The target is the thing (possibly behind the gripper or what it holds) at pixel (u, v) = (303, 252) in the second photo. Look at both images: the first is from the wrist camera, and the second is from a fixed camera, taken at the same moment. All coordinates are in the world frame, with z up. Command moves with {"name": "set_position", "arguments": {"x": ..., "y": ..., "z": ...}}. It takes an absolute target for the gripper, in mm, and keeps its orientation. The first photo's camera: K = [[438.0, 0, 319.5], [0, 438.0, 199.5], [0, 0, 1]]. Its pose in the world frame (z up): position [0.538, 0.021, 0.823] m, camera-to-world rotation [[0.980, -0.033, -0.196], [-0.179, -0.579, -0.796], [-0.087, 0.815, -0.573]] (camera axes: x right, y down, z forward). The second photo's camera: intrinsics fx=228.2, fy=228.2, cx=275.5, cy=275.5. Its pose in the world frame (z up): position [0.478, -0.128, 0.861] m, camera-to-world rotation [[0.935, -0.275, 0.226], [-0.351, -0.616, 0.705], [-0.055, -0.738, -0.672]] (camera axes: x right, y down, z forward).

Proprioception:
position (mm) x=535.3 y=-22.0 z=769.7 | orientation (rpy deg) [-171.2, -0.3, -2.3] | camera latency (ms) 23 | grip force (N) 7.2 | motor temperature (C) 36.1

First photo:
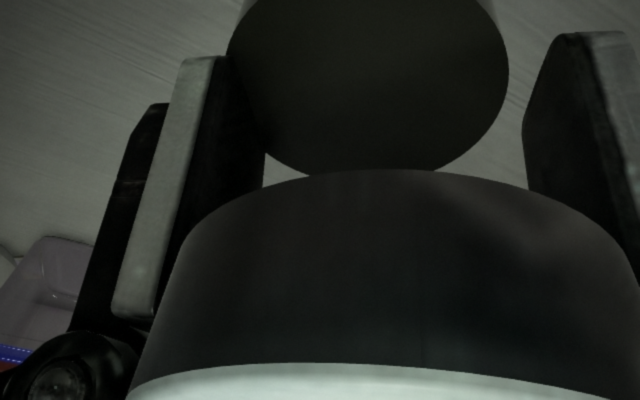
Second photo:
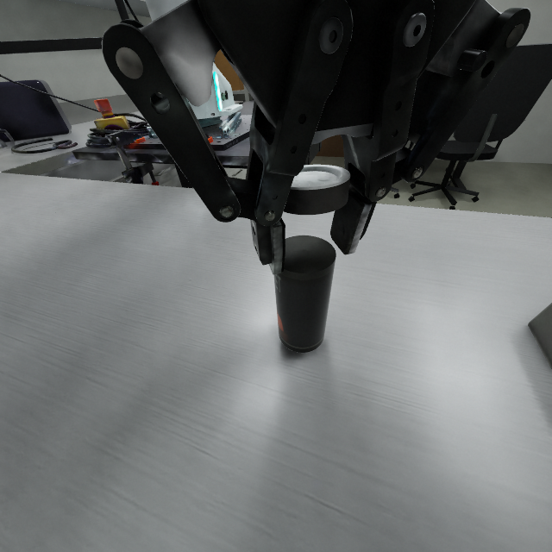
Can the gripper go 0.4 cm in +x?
{"name": "set_position", "arguments": {"x": 539.3, "y": -22.0, "z": 769.7}}
